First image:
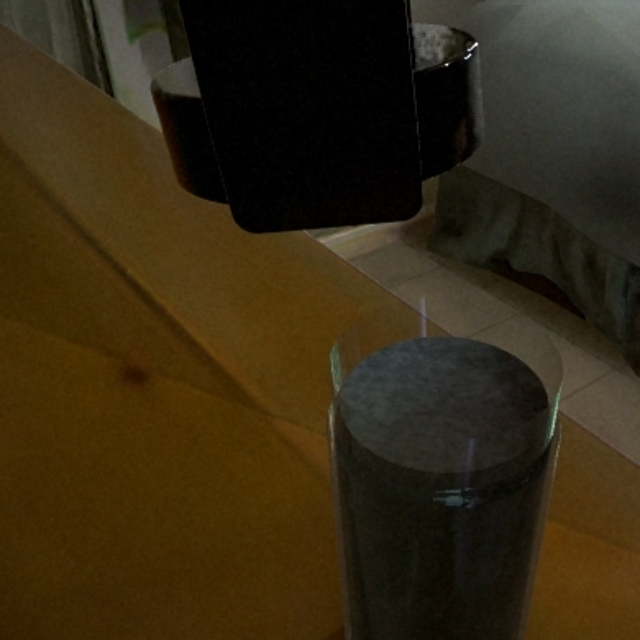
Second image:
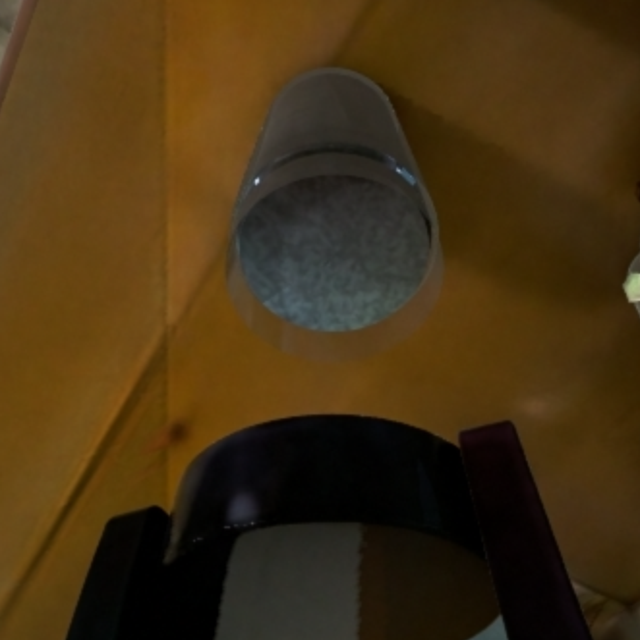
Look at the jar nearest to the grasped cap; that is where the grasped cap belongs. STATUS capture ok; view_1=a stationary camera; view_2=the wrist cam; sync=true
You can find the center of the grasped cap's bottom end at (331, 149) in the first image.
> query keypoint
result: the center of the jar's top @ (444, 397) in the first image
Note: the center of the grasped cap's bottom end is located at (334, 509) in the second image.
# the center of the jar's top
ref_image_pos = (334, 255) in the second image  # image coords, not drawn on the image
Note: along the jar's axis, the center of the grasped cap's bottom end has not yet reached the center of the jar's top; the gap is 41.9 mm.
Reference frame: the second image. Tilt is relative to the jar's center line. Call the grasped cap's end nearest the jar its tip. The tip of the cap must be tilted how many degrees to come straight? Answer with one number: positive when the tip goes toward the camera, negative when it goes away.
-8°

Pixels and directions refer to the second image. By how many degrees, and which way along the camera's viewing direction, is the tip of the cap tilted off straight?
8° toward the camera

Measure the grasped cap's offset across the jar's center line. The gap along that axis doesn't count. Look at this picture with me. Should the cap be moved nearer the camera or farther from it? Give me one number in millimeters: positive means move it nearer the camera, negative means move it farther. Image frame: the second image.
+18.9 mm

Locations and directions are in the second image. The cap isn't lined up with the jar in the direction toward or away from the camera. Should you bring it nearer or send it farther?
Nearer

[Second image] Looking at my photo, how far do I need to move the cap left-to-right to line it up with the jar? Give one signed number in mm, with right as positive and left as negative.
+0.9 mm

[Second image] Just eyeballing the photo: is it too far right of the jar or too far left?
It's too far left.

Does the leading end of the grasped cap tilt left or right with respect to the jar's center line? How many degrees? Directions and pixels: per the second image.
Right, 2°

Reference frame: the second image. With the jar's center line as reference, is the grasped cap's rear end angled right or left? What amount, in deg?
Left, 2°
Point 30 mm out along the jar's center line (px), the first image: (451, 245)
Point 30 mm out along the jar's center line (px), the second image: (337, 353)
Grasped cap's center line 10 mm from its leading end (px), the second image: (332, 583)
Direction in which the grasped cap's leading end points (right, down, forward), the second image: [-0.01, -0.61, 0.79]
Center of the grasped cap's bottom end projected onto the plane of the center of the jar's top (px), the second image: (331, 334)
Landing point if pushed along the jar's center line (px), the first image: (346, 372)
